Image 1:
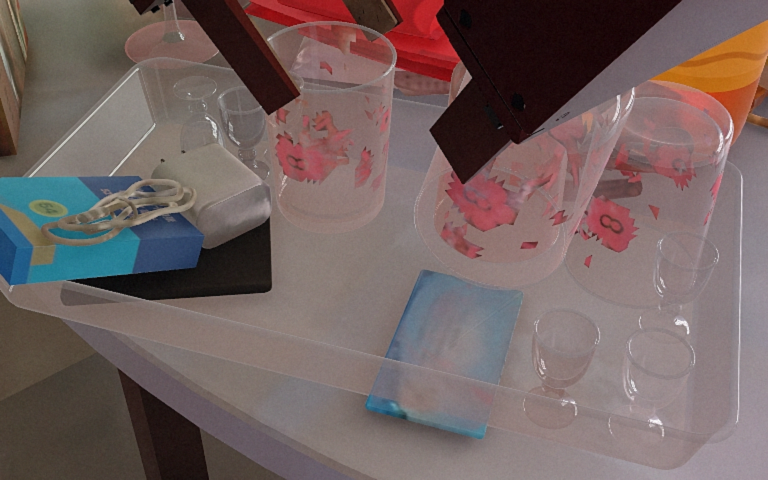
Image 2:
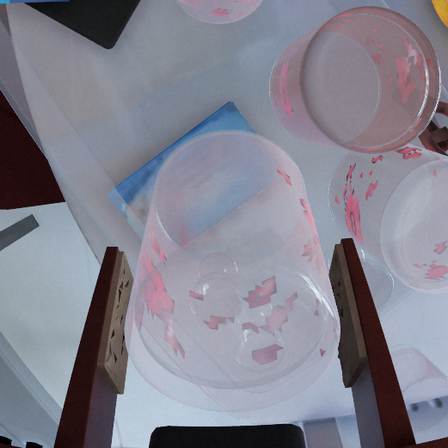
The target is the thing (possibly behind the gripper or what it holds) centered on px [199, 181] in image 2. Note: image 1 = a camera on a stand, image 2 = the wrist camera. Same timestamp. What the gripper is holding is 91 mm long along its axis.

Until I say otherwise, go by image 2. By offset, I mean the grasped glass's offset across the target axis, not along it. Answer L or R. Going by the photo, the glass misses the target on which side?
R
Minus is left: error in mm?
16.8 mm
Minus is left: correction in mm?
-16.8 mm
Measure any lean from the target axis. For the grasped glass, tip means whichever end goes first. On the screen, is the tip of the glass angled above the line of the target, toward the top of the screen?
Yes
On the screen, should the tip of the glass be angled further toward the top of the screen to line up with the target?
No
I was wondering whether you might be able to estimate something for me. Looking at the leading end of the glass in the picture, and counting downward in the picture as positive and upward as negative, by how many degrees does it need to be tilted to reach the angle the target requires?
+15°
